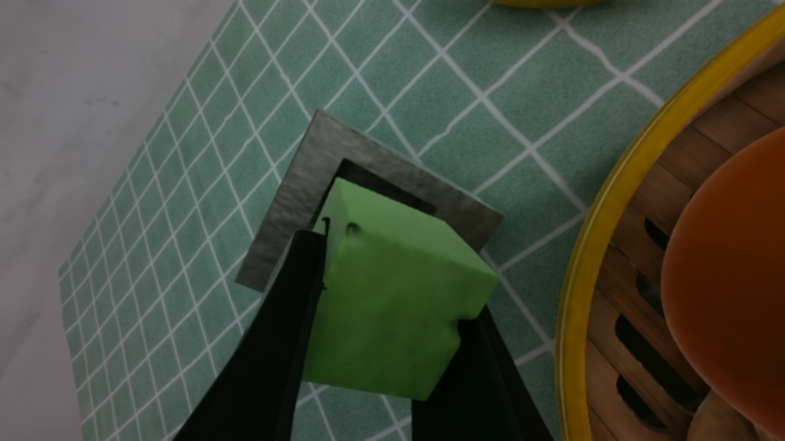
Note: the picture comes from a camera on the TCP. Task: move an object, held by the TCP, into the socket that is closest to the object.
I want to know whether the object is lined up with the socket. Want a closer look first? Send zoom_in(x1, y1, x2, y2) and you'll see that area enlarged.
zoom_in(200, 50, 530, 380)
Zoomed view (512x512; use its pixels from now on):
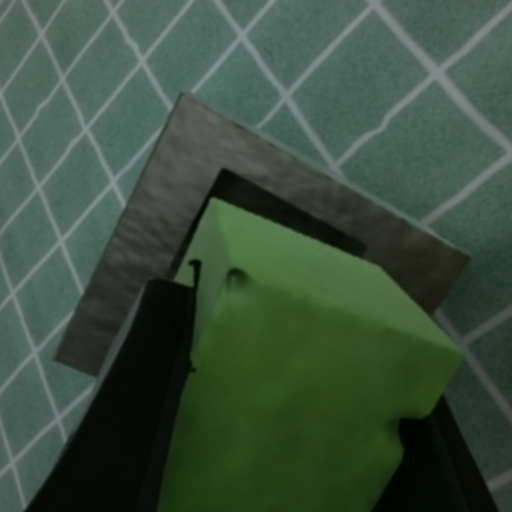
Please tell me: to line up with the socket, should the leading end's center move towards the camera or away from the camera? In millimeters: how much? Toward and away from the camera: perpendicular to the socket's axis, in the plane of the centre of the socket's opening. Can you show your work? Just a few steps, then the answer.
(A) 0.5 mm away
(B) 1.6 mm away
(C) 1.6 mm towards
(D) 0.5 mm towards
Leading end at x=260, y=316, socket at x=258, y=279
Gap along the axis ≈ 23.6 mm
Pushed straight in, it lands at x=255, y=273
Its miss has a component of 6.8 px towards the camera
Scale that way ≈ 4.15 px/mm
Offset = 6.8 / 4.15 = 1.6 mm
Final answer: B
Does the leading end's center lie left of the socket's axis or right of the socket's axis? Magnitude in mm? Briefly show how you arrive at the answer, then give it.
Leading end at x=260, y=316, socket at x=258, y=279
Gap along the axis ≈ 23.6 mm
Pushed straight in, it lands at x=255, y=273
Its miss has a component of 2.6 px left
Scale that way ≈ 4.43 px/mm
Offset = 2.6 / 4.43 = 0.6 mm
Final answer: left, 0.6 mm
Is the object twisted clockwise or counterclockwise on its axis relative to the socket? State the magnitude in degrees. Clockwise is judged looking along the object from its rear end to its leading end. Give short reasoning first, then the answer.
Across its leading end, its midline runs from x=170, y=286 to x=339, y=342
Matched to the socket, that would run from x=173, y=280 to x=337, y=347
So it's rolled about 4° counterclockwise
Final answer: counterclockwise, 4°
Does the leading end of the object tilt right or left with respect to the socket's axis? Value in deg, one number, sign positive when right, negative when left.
-7
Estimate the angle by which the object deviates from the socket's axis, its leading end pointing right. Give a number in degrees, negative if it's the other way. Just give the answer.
-7
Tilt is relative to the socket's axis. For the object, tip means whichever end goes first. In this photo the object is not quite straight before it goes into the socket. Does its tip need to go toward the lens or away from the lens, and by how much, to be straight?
Away from the lens, 4°
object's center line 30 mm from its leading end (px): x=302, y=423
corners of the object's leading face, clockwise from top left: x=210, y=194, x=381, y=265, x=300, y=413, x=133, y=369
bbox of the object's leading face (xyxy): [133, 194, 381, 413]
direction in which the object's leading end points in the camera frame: [-0.24, -0.37, 0.90]
